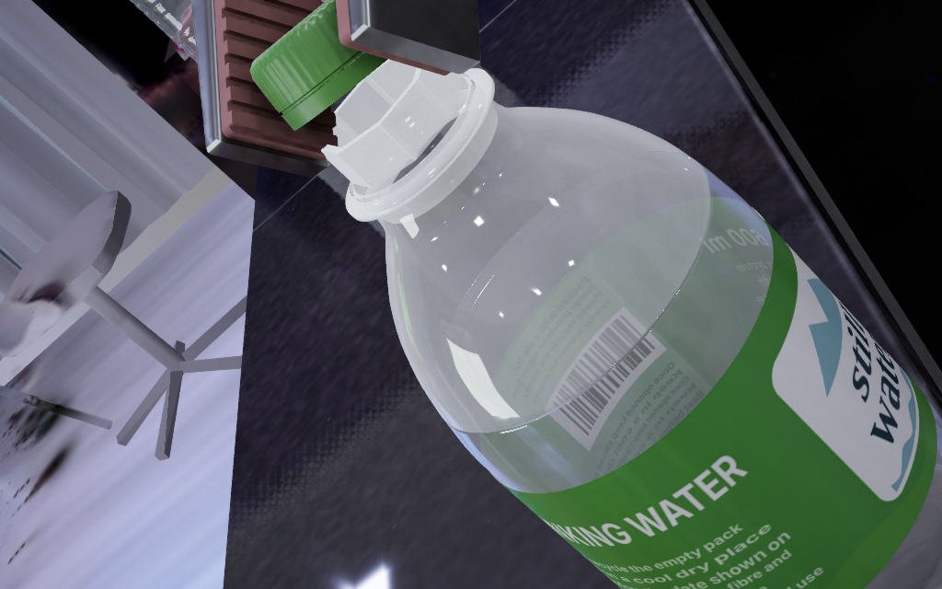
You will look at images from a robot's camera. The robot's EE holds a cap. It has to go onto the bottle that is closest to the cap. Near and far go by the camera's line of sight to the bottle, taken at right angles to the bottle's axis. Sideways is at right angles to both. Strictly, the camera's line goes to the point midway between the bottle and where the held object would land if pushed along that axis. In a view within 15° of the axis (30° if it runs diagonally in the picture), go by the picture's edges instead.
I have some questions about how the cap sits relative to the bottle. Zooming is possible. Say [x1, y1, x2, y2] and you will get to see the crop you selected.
[190, 0, 460, 270]
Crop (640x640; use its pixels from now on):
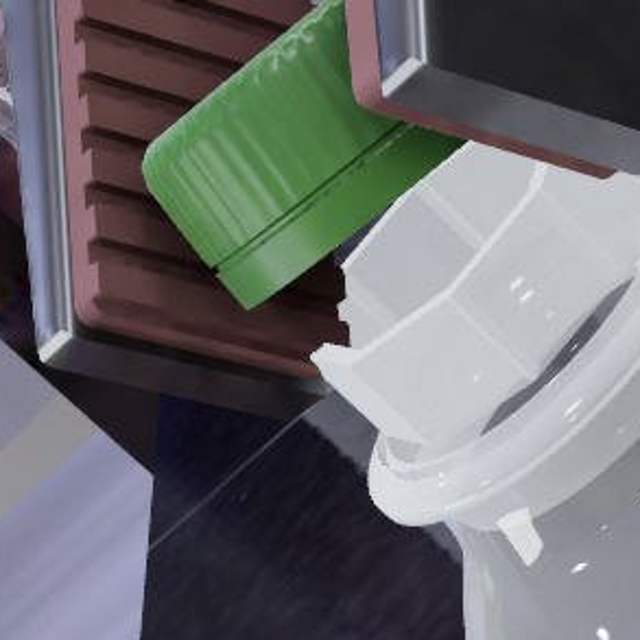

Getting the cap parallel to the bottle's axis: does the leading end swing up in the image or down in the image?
up

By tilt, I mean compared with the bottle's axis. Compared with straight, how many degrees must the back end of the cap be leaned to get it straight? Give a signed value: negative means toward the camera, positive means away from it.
-14°

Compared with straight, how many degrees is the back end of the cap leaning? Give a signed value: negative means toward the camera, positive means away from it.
+14°

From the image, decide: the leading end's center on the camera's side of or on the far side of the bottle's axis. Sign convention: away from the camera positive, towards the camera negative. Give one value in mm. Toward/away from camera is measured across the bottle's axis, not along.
-5.7

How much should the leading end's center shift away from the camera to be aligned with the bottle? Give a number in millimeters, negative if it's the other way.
5.7

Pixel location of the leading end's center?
(422, 166)

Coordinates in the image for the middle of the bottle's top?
(432, 234)

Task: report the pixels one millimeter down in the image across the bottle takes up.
15.2

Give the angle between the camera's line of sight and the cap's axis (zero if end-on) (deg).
88

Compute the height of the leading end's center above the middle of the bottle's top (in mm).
5.3

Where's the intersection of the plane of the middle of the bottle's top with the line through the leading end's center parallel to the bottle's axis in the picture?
(480, 222)

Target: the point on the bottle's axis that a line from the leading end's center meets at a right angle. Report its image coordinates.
(375, 179)
